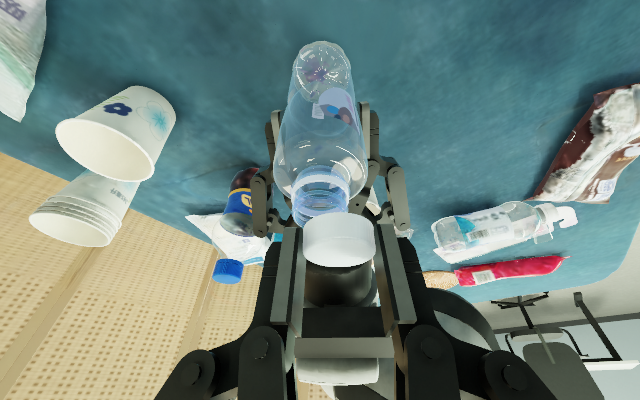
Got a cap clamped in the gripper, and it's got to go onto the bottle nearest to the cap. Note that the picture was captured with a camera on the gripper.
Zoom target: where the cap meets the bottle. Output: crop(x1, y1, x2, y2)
crop(270, 170, 430, 330)
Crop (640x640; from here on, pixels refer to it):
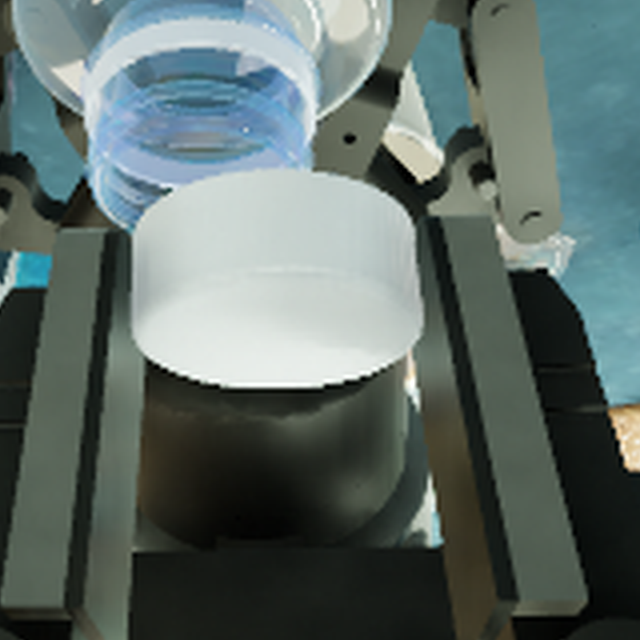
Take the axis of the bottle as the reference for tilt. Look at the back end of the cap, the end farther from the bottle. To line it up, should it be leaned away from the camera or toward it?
Toward it
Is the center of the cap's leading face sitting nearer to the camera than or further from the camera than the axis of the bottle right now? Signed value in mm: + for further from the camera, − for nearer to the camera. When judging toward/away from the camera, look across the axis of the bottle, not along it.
-6.8
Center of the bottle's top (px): (199, 191)
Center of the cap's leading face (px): (272, 241)
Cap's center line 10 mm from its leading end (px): (275, 324)
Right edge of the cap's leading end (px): (412, 241)
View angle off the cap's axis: 62°
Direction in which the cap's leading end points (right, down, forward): [0.01, -0.82, 0.58]
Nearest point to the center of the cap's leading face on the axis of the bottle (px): (198, 273)
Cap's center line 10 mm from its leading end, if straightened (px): (275, 321)
